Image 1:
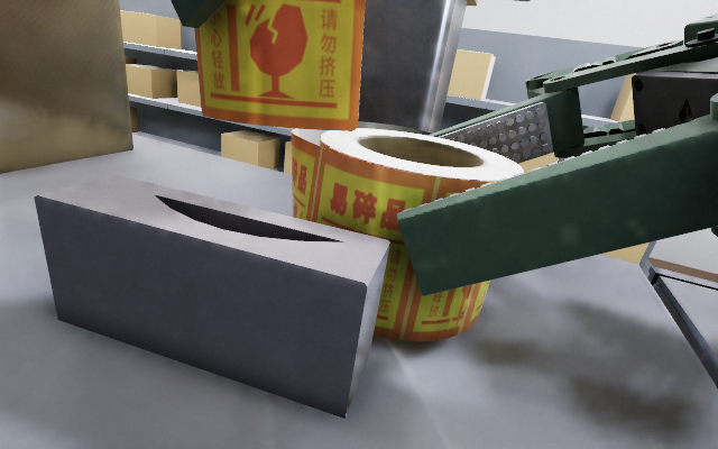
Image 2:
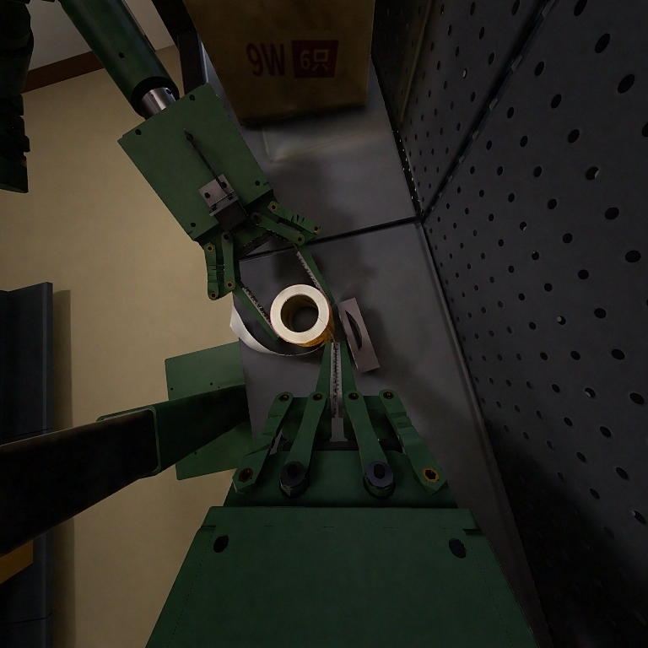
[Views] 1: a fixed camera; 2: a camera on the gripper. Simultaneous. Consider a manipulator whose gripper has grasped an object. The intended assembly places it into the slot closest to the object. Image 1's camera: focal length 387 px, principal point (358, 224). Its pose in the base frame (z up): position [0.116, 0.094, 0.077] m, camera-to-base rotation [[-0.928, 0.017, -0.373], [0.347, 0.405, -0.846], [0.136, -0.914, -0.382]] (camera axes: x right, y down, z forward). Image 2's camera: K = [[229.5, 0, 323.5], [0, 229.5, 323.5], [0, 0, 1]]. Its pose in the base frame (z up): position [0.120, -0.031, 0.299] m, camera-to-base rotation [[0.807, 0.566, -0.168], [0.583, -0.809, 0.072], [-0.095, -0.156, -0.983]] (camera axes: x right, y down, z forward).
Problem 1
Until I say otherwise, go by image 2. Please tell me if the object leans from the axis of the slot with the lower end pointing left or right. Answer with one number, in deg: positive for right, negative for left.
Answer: -1
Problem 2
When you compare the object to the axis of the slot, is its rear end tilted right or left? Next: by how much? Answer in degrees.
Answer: right, 1°
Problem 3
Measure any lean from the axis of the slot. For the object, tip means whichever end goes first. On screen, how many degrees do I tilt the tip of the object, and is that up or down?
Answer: 4°, down
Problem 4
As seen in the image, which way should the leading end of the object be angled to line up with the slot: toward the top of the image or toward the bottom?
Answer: bottom
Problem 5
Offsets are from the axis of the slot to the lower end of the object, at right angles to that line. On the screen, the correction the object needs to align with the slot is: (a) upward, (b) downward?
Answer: (a) upward
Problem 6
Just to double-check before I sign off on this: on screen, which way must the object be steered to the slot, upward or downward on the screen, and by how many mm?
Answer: Upward, 16 mm
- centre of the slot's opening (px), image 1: (234, 223)
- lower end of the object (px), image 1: (270, 124)
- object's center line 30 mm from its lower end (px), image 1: (267, 10)
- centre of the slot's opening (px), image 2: (356, 330)
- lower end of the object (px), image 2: (332, 342)
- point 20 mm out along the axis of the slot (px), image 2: (356, 327)
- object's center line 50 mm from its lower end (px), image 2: (330, 343)
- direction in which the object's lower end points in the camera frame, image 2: [0.07, 0.08, 0.99]
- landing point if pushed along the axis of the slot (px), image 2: (333, 344)
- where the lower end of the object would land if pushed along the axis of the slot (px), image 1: (267, 186)
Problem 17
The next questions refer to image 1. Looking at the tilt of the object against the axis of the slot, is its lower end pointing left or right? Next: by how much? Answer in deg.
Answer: right, 4°
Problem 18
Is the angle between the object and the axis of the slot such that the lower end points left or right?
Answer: right
